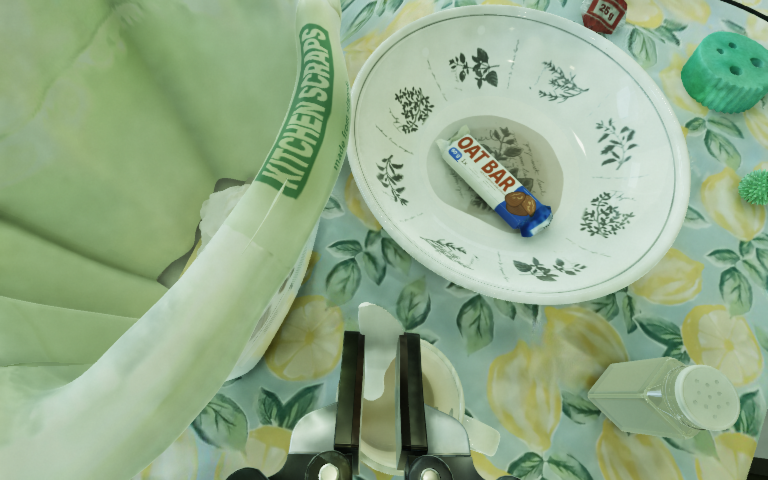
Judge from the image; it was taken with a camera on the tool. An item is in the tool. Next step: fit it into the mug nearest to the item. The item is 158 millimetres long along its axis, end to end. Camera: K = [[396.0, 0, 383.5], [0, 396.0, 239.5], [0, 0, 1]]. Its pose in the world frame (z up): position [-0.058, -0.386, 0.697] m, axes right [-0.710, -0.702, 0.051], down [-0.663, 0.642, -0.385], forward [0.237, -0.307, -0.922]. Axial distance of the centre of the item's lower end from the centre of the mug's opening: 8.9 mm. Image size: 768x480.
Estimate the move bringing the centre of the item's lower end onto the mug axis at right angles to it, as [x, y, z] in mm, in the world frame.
[-14.3, -13.1, 0.0]

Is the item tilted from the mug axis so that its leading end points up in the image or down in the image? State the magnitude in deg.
8° down

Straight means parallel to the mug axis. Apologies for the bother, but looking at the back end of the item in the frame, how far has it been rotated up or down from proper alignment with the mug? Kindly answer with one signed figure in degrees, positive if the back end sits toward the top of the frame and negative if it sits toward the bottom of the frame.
+8°

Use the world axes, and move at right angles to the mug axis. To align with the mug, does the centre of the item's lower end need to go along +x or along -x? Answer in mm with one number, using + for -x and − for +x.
14.3

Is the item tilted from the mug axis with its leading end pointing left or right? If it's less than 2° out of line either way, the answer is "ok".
ok

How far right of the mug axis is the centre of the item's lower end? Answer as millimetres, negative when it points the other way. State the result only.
-19.4

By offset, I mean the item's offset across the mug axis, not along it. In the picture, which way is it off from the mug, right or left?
left

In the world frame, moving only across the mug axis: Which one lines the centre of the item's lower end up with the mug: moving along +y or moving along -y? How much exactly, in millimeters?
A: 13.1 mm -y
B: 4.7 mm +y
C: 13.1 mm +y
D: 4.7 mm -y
A

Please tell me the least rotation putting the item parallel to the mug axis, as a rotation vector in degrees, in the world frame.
[-5, -6, 0]

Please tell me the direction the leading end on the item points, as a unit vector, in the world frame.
[-0.10, 0.09, -0.99]

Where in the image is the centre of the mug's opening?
(401, 400)

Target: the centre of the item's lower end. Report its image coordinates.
(371, 398)

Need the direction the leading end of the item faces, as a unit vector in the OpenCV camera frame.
[-0.05, 0.51, 0.86]

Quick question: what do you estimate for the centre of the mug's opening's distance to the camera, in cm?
27.2 cm

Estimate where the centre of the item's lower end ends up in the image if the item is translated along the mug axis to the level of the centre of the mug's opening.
(370, 398)

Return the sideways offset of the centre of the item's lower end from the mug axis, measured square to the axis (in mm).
19.4
